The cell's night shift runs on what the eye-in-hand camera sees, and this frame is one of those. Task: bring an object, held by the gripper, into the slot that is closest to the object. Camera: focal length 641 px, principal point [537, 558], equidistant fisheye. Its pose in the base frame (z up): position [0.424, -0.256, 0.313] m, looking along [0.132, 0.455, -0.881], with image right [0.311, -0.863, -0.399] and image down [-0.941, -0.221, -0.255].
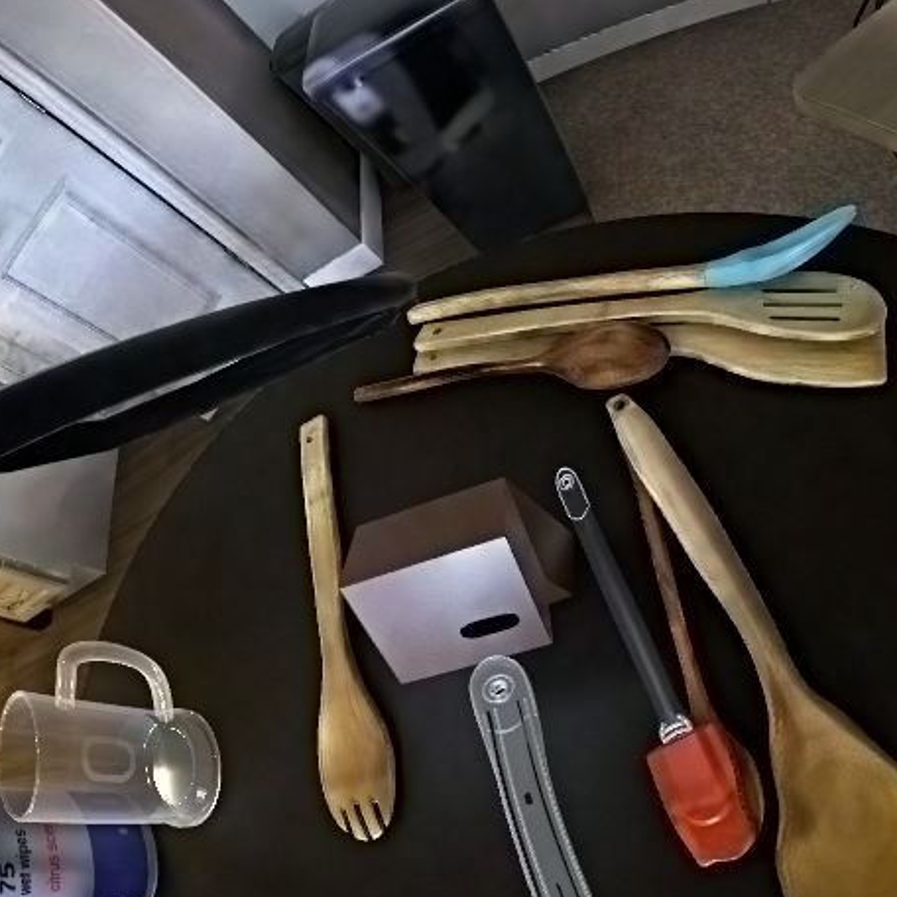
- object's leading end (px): [490, 659]
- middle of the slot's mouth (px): [489, 626]
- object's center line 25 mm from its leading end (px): [505, 710]
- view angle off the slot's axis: 41 degrees
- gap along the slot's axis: 20.2 mm
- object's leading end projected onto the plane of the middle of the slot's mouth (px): [490, 625]
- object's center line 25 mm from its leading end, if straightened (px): [490, 707]
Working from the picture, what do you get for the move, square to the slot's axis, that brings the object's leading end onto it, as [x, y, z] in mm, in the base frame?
[-0.2, 0.2, 0.0]
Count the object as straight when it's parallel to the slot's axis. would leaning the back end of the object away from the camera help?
no
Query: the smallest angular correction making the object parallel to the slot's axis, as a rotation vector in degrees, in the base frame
[-11, 7, -6]
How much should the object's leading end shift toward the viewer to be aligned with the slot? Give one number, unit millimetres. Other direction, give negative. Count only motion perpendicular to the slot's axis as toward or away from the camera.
-0.2
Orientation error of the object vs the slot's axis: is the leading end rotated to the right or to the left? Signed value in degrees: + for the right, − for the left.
-13
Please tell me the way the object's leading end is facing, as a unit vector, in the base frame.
[0.62, 0.70, -0.36]
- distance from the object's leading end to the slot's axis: 0.3 mm
